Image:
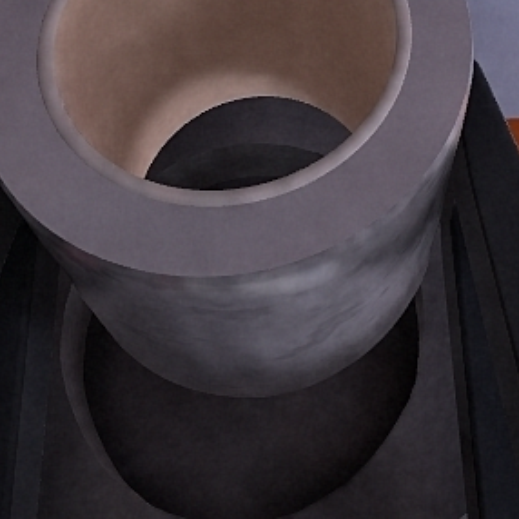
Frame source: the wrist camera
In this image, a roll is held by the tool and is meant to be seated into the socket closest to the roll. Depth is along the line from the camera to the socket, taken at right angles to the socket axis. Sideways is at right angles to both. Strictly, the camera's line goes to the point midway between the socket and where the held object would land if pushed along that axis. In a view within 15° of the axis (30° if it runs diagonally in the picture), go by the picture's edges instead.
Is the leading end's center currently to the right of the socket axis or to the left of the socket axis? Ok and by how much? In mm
right, 5.6 mm
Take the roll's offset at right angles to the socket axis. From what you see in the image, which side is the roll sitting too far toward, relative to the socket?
The right
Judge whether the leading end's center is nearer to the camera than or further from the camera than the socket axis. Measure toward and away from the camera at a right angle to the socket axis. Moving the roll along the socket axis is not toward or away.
further
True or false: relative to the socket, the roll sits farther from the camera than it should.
True
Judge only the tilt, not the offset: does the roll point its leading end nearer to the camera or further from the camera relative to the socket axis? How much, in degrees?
0°
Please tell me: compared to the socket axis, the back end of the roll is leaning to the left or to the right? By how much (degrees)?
right, 1°
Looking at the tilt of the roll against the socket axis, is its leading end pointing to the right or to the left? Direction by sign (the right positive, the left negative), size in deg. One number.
-1
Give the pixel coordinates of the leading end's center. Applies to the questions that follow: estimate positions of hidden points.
[259, 205]
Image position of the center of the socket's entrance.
[245, 310]
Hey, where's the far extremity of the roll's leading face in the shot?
[215, 60]
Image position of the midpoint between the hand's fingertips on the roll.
[248, 80]
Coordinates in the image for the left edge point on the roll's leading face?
[80, 265]
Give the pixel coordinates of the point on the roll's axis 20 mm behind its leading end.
[246, 136]
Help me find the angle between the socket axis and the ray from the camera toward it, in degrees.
16°
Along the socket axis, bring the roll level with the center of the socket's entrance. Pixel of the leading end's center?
[271, 258]
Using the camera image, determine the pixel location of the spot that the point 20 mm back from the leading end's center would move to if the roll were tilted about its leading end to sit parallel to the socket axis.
[243, 138]
